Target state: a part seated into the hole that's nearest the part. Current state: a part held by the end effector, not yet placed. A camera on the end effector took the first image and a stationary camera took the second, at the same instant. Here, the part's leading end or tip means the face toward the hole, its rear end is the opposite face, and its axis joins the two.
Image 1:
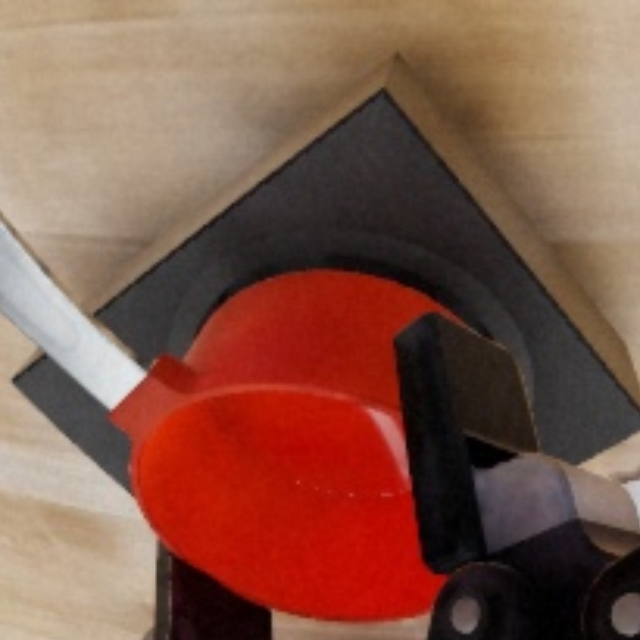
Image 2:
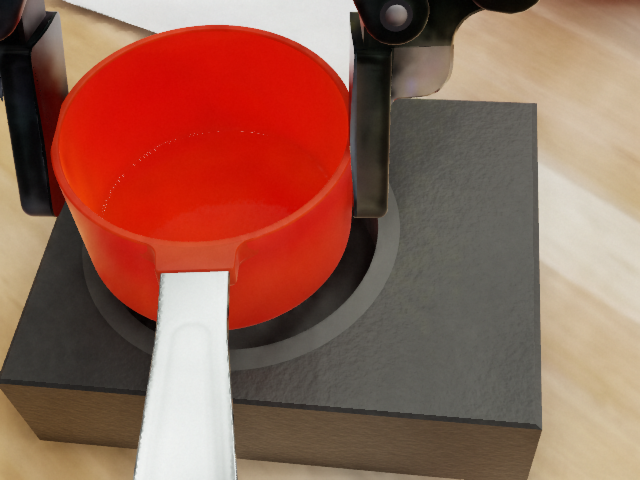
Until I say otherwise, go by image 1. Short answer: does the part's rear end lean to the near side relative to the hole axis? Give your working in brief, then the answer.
If it were straight, the part would be seen about 40° from end-on
It's seen about 43° from end-on
Its rear end leans 43 - 40 = 3° to the far side, so its leading end points to the near side
Answer: no
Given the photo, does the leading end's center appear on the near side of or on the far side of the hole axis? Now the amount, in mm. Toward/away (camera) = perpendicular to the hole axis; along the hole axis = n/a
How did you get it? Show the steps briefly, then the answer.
Image 1: leading end at (345, 396), hole at (345, 395)
Image 2: leading end at (221, 223), hole at (240, 228)
Let g be the gap along the axis, d the offset away from image 1's camera, and s the offset to the right in image 1
s ≈ 0.0 mm
In image 1 it looks 0.1 mm out along the axis: 0.64 g + 0.77 d = 0.1
In image 2 it looks -4.1 mm across the axis (right is positive): 0.94 d - 0.33 s = -4.1
Solving: g = 5.4 mm, d = -4.4 mm
Answer: near side, 4.4 mm
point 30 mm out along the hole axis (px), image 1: (321, 502)
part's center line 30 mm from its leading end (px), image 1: (315, 513)
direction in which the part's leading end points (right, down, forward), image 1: [0.11, -0.37, 0.92]
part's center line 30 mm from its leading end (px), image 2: (205, 134)
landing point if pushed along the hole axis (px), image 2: (224, 237)
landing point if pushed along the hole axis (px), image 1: (348, 379)
